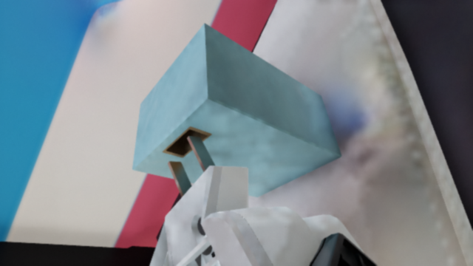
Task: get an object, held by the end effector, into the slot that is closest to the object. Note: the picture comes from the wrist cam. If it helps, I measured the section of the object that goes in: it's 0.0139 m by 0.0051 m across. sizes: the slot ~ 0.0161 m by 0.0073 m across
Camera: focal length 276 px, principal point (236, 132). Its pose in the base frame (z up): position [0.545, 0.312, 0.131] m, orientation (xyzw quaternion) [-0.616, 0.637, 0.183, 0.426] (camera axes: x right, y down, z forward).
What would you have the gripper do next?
Tilt the object's tail end 21° to the left and 6° away from the viewer, pivoting on its leading end. Turn it 3° anticlockwise, as seen from its tail end. Move the object 0.8 mm to the right and 2.3 mm away from the viewer. Then push it straight in.

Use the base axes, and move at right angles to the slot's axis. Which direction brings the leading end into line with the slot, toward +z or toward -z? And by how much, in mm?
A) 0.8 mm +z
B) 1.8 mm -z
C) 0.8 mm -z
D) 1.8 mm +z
B

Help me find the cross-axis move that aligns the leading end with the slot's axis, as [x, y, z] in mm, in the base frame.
[-0.5, 1.5, -1.8]

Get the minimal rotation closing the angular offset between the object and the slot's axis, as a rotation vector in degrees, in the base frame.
[-5, 15, -16]

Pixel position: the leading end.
(183, 150)

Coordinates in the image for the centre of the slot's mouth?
(186, 143)

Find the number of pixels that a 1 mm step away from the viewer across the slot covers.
1.5

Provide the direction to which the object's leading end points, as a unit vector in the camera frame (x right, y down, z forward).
[-0.45, -0.72, 0.52]

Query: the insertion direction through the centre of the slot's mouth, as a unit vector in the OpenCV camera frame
[-0.09, -0.83, 0.55]

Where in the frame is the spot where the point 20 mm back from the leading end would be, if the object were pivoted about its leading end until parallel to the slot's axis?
(182, 209)

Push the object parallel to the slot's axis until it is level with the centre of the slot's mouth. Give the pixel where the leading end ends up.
(183, 139)
